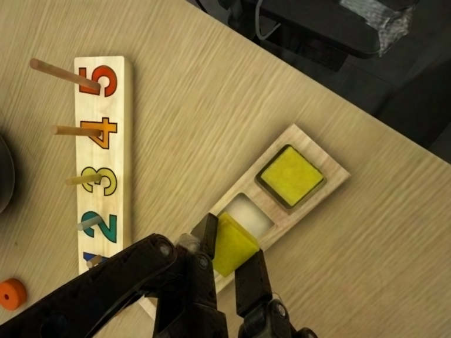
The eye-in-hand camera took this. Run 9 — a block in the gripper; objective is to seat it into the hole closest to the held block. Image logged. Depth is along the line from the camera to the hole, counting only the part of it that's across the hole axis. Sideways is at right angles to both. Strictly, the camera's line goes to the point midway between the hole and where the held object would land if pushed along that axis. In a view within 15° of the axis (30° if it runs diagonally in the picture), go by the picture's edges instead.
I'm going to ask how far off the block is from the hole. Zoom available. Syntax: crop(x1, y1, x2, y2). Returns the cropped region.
crop(140, 160, 280, 300)
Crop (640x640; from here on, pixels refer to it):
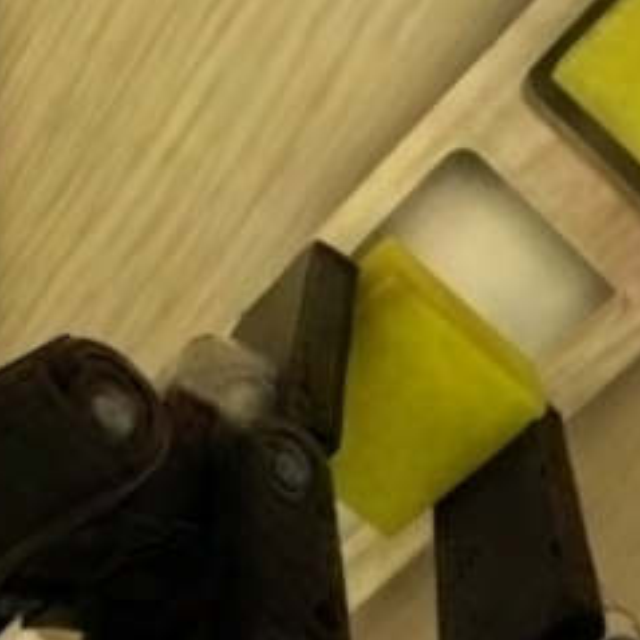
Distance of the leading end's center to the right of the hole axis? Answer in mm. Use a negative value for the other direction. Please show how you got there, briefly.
Leading end at (388, 366), hole at (469, 294)
Gap along the axis ≈ 28.7 mm
Pushed straight in, it lands at (428, 294)
Its miss has a component of 36.6 px left
Scale that way ≈ 5.8 px/mm
Offset = 36.6 / 5.8 = 6.3 mm
Answer: -6.3
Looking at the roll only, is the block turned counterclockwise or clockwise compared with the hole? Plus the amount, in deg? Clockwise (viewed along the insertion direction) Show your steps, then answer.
Across its leading end, its midline runs from (313, 430) to (465, 299)
Matched to the hole, that would run from (319, 434) to (460, 294)
So it's rolled about 4° clockwise
Answer: 4° clockwise
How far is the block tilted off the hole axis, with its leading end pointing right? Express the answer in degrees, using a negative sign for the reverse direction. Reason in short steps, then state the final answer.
Leading end at (388, 366)
10 mm back along its center line: (390, 411)
If it were straight, that would be at (369, 397)
The difference has a component of 24.6 px right
At about 7.39 px/mm, that's 24.6 / 7.39 = 3.3 mm
Its rear end leans asin(3.3 / 10) = 19° that way, so its leading end points left
Answer: -19
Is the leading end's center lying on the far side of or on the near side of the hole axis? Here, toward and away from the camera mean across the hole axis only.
Far side
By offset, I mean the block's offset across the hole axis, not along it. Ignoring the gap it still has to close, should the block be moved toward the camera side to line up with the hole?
Yes
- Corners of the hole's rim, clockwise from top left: (462, 138), (632, 305), (476, 446), (318, 285)
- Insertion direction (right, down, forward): [0.24, -0.11, 0.96]
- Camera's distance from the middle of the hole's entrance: 17.3 cm
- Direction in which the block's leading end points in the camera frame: [-0.04, -0.31, 0.95]
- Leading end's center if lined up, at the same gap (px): (436, 367)
